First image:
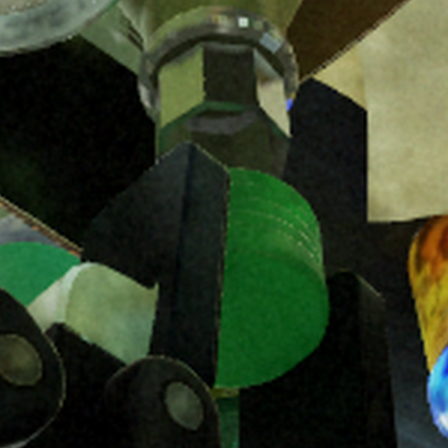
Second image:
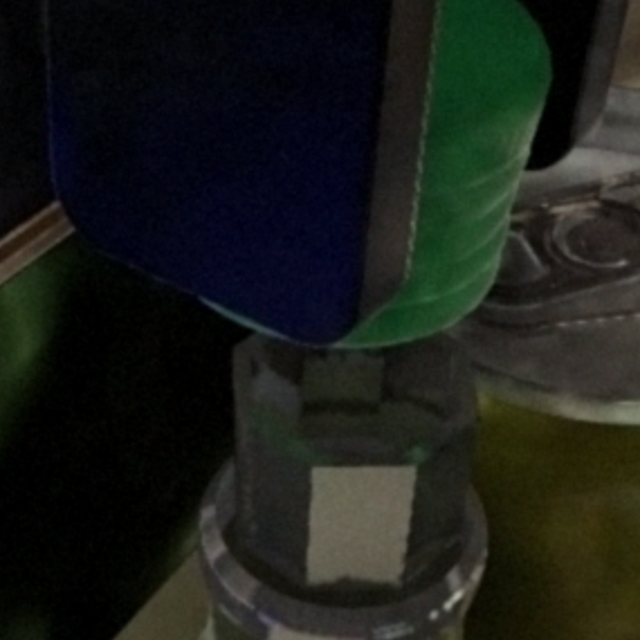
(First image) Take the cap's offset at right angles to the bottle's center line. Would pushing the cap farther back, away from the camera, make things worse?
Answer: Yes
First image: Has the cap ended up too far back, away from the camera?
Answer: Yes
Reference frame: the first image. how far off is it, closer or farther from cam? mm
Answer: farther, 4 mm
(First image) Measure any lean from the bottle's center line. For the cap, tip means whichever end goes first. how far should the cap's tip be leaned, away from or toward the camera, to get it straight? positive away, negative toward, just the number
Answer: -8°
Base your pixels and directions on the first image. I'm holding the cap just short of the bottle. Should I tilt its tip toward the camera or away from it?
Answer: Toward the camera.
